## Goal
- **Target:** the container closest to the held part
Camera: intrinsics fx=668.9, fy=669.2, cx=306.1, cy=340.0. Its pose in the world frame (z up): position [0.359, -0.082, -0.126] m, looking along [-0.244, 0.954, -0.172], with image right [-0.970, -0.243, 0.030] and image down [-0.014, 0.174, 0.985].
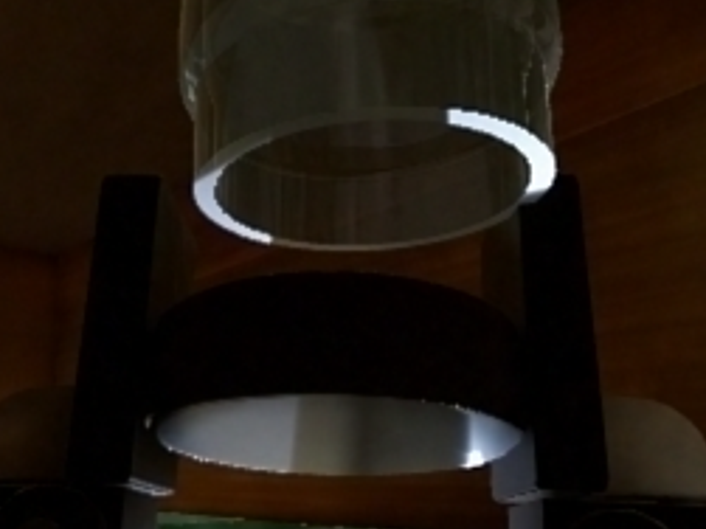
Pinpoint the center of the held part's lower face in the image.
(334, 349)
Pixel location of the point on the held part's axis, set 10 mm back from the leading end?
(333, 427)
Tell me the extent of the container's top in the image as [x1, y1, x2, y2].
[195, 108, 554, 251]
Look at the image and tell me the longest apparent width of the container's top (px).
360 px
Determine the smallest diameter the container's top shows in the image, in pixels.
140 px
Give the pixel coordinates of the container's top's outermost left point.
(198, 208)
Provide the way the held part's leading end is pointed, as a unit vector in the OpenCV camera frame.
[0.03, -0.93, 0.36]
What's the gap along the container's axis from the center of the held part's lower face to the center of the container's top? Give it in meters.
0.0148 m
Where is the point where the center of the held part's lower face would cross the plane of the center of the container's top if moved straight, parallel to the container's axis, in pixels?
(330, 235)
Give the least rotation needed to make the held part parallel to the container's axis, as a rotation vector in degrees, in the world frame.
[-10, -6, 0]
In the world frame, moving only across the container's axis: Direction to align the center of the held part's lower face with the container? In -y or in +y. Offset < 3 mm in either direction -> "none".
-y
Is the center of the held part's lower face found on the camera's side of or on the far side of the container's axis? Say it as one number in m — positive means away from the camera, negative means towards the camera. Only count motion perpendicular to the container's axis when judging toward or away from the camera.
0.0120
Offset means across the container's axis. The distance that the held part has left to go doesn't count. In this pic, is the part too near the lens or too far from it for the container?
Too far
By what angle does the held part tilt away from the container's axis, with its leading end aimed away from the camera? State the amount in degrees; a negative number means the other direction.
11
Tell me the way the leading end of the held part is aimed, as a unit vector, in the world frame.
[-0.11, 0.17, -0.98]
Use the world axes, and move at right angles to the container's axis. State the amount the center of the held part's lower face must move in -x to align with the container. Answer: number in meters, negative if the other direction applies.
0.0009
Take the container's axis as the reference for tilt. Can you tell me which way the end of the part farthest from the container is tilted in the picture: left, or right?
Left
